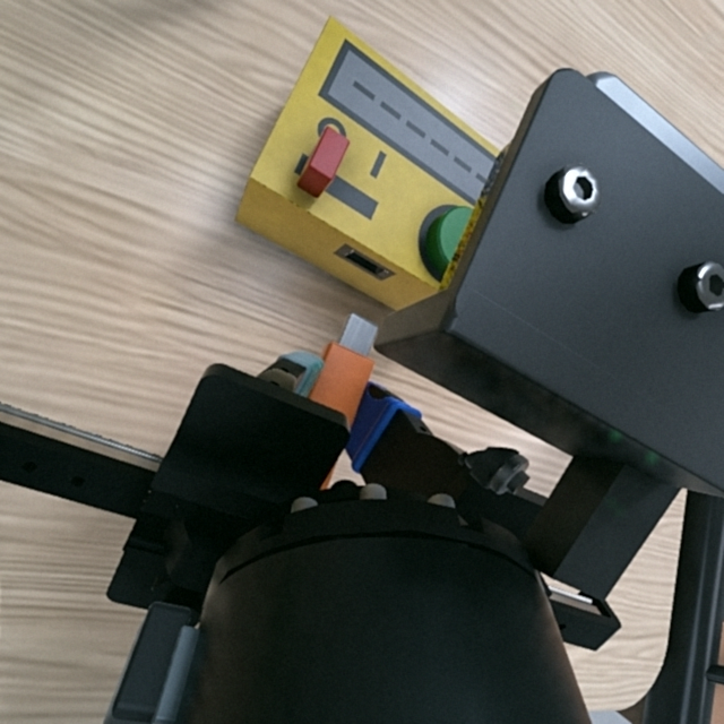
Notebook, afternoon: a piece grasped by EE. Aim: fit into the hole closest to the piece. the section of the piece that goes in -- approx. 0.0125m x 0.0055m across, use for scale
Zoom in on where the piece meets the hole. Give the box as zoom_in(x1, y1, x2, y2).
zoom_in(250, 200, 500, 450)
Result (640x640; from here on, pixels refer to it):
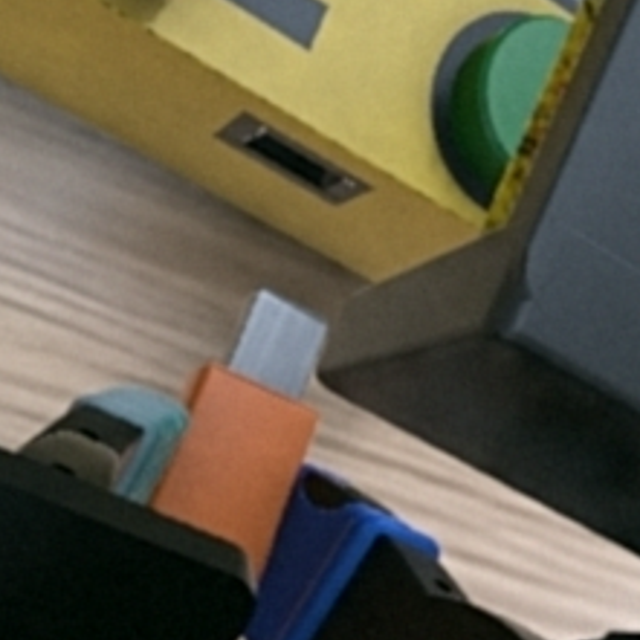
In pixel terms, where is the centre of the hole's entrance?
(292, 161)
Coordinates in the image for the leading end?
(290, 304)
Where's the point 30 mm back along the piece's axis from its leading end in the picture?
(218, 485)
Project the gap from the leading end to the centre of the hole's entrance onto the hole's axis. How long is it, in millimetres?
22 mm
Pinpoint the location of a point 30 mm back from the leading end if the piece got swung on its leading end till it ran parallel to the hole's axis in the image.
(216, 484)
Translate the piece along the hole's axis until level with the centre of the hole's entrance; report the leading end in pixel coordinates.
(342, 180)
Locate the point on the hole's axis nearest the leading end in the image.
(240, 285)
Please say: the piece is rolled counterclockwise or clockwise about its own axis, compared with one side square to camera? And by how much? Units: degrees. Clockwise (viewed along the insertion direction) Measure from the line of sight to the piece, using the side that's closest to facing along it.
Clockwise, 15.5 degrees
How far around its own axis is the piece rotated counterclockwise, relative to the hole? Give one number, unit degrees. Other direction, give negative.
3.3
